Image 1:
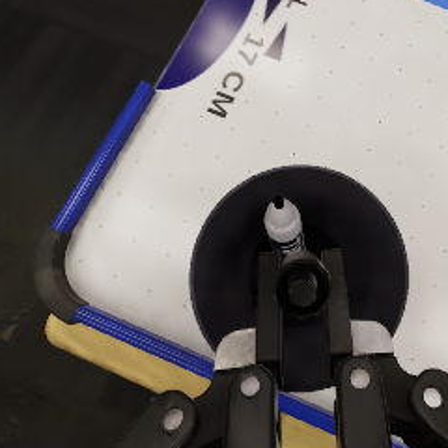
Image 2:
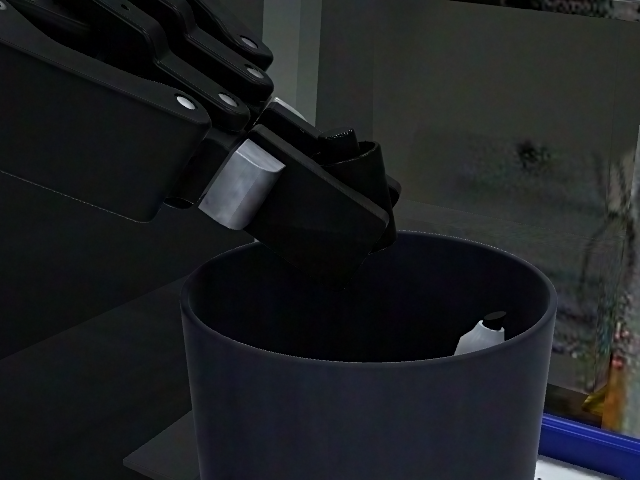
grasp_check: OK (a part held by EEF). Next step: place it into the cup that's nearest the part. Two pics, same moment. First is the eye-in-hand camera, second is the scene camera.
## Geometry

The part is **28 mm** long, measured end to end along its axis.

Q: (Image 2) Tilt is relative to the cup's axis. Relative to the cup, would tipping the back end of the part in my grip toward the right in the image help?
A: Yes

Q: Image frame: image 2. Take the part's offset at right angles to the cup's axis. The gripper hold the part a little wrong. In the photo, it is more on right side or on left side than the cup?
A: Left side

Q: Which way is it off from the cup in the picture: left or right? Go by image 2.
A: Left

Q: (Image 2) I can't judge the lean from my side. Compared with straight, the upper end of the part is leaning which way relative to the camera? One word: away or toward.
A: away

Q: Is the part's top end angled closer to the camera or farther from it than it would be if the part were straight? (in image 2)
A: It's angled farther from the camera.

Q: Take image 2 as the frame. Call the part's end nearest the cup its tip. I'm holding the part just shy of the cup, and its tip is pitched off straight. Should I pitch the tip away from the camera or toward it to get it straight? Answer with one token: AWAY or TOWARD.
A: AWAY
